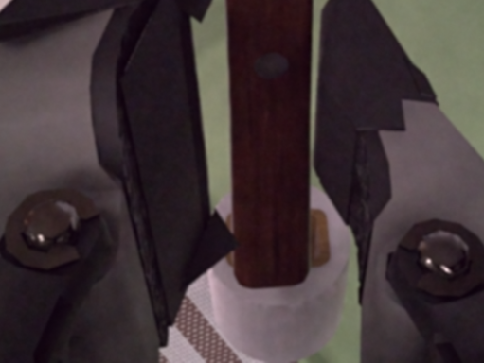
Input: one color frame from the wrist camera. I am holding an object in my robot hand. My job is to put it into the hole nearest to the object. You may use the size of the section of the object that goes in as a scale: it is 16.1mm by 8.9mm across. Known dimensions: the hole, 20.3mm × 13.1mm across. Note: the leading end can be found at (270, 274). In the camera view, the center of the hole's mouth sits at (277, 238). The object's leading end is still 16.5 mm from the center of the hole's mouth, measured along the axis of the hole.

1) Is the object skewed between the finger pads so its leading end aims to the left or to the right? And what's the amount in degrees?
Left, 1 deg

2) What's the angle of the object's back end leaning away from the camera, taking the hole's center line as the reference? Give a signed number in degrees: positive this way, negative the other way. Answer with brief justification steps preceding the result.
If it were straight, the object would be seen about 27° from end-on
It's seen about 36° from end-on
Its back end leans 36 - 27 = 9° further from the camera, so its leading end points nearer to the camera
=> 9

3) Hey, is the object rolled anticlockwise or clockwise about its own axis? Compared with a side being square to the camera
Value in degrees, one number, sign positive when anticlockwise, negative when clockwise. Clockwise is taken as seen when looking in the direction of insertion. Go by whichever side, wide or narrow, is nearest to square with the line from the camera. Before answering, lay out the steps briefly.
Across its leading end, its midline runs from (239, 276) to (302, 272)
Square to the camera, that would run from (239, 274) to (302, 274)
So it's rolled about 4° anticlockwise
=> 4

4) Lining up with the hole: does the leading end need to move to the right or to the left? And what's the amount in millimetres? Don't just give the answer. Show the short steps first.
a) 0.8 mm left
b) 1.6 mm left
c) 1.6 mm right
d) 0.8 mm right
Leading end at (270, 274), hole at (277, 238)
Gap along the axis ≈ 16.5 mm
Pushed straight in, it lands at (271, 307)
Its miss has a component of 6.6 px to the left
Scale that way ≈ 4.24 px/mm
Offset = 6.6 / 4.24 = 1.6 mm
=> c

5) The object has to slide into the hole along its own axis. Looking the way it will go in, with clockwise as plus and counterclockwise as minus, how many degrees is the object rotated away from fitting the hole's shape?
-3°

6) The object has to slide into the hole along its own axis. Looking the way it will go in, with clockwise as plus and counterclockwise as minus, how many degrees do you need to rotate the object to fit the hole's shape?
+3°

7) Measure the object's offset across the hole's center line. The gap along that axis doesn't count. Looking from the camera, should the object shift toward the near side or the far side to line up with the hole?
Far side

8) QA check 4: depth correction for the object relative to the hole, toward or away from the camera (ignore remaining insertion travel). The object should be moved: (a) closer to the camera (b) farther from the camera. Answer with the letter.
b

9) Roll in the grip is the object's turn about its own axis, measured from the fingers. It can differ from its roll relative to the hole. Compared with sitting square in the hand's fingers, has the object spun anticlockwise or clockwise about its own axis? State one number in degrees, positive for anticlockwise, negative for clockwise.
4
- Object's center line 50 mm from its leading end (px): (269, 102)
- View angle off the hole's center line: 30 deg
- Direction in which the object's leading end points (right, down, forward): [0.03, 0.74, 0.67]
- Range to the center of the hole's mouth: 20.5 cm
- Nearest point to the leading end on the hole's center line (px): (276, 201)
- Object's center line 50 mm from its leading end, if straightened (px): (267, 134)
